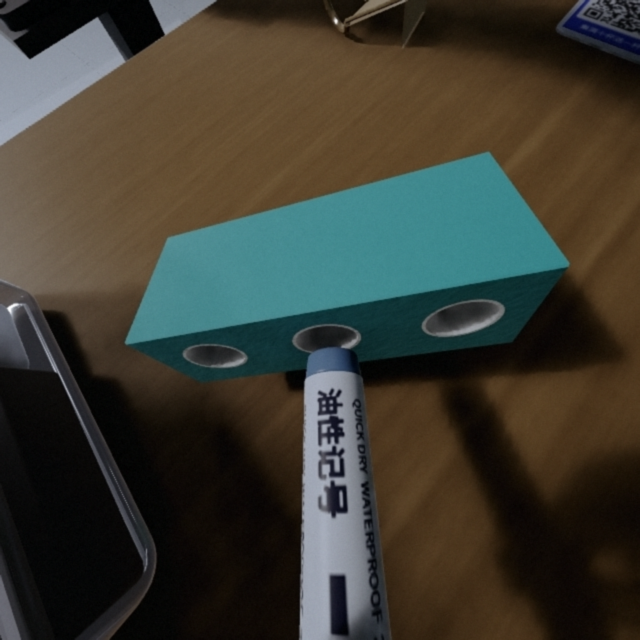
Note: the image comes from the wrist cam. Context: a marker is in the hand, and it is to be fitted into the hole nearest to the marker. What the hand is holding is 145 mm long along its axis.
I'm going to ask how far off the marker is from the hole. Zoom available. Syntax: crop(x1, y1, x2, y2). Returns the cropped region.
crop(150, 290, 500, 640)
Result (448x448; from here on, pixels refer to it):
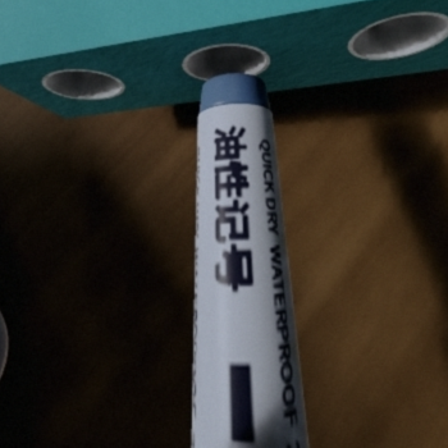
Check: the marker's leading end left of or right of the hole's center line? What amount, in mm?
right, 1.6 mm
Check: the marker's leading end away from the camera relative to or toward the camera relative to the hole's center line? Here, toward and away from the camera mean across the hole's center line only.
away
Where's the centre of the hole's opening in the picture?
(226, 64)
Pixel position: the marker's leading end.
(233, 84)
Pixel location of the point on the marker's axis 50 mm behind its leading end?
(247, 361)
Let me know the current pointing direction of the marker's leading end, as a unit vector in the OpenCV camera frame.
[-0.02, -0.84, 0.54]
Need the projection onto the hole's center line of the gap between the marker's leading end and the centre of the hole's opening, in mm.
3.7 mm
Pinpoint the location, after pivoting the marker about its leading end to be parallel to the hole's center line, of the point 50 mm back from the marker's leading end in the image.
(249, 360)
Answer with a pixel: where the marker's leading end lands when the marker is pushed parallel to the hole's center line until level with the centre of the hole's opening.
(232, 71)
